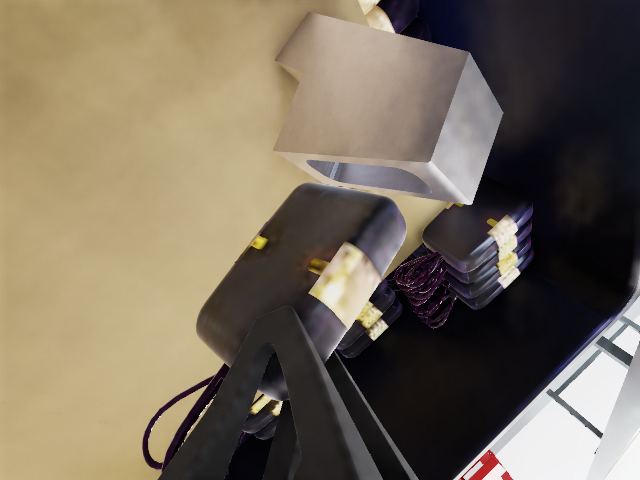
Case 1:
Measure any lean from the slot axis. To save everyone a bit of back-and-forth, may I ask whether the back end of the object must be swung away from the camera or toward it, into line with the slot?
Away

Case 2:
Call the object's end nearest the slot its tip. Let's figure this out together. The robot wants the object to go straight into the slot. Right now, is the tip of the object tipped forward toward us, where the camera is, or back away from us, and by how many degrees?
Back away from us, 14 degrees.

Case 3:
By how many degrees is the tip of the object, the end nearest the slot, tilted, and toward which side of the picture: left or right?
14° to the right

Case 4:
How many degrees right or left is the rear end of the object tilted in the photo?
14° left.
